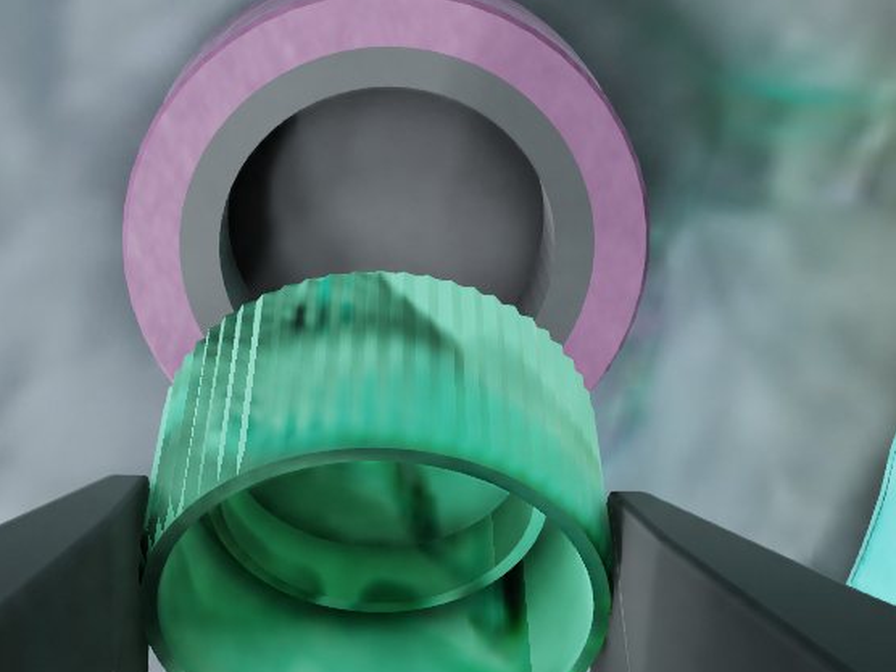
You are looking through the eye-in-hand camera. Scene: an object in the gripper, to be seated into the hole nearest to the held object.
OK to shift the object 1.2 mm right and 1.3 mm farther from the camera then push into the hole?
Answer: No. Tilt the object's rear end 19° closer to the camera, pivoting on its leading end. Then make that move, and guide it straight in.
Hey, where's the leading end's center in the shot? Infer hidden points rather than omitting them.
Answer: (379, 429)
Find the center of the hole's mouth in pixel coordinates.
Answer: (387, 250)
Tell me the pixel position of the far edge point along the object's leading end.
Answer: (386, 572)
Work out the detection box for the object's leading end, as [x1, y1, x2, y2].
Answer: [164, 262, 592, 571]
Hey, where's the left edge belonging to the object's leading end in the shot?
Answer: (165, 431)
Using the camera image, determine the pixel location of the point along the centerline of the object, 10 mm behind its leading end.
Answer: (377, 532)
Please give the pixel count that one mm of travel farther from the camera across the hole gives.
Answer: 9.3
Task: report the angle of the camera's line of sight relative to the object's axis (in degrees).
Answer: 45
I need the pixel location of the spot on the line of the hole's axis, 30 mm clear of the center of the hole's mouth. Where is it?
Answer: (392, 369)
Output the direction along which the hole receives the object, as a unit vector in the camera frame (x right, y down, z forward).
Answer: [-0.03, -0.29, 0.96]
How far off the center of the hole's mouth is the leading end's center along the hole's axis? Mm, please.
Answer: 43.7 mm
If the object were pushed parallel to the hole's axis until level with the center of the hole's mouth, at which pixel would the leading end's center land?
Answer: (375, 238)
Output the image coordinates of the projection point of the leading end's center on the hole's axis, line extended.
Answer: (395, 444)
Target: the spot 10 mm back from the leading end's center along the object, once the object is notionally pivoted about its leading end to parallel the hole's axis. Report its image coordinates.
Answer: (380, 494)
